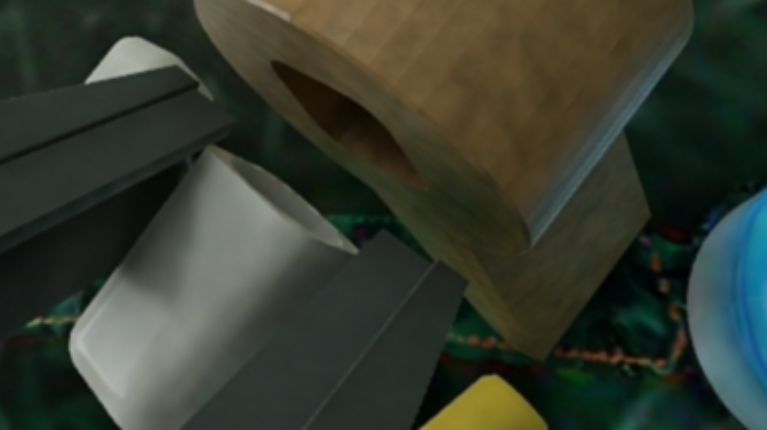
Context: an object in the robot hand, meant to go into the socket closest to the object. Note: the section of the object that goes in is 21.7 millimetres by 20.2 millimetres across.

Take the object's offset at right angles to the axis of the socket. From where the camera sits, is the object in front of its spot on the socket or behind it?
in front

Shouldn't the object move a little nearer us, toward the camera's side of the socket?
No

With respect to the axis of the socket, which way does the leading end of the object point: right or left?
Left

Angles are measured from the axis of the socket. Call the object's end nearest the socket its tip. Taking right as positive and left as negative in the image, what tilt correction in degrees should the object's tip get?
3°

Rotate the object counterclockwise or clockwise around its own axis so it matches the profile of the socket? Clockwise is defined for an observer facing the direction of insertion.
Counterclockwise

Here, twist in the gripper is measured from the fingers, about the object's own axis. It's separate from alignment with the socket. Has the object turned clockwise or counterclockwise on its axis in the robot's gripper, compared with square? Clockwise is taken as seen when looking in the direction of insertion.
Counterclockwise

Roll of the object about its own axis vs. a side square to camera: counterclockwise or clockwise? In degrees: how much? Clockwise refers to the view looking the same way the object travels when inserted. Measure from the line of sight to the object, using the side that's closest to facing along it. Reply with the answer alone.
Counterclockwise, 31 deg

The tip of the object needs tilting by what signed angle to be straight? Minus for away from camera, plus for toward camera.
-15°

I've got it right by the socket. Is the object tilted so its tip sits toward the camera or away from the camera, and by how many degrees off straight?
Tip toward the camera, 15°
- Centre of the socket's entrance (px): [347, 125]
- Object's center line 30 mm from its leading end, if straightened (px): [138, 380]
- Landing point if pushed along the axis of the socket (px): [351, 118]
